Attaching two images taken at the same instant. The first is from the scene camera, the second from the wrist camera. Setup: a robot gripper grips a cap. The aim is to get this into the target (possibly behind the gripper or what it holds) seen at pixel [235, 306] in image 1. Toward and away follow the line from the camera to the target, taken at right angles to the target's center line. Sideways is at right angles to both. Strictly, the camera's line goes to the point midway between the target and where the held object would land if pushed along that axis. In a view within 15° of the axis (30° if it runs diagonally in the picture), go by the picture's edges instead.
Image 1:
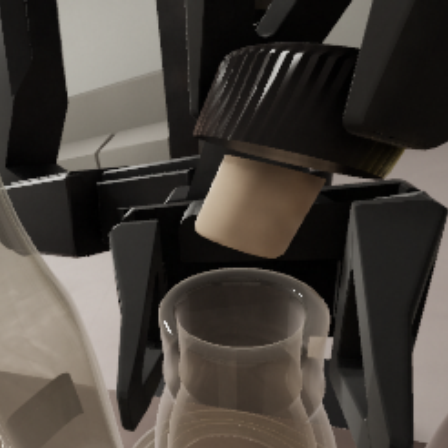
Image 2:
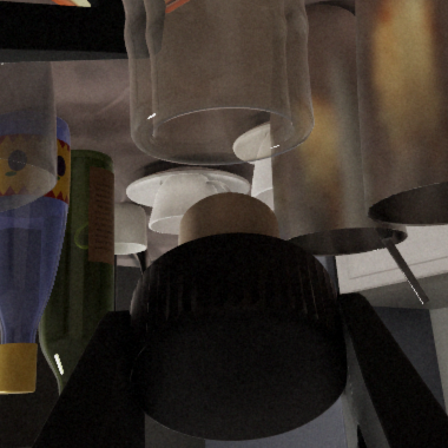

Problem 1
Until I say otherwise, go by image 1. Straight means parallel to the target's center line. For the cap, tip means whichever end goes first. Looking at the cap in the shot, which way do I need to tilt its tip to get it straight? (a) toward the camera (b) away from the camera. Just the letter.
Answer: b
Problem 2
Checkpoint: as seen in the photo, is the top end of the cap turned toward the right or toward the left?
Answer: right
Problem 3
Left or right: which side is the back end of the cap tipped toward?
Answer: Right
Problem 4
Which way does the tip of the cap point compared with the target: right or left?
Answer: Left
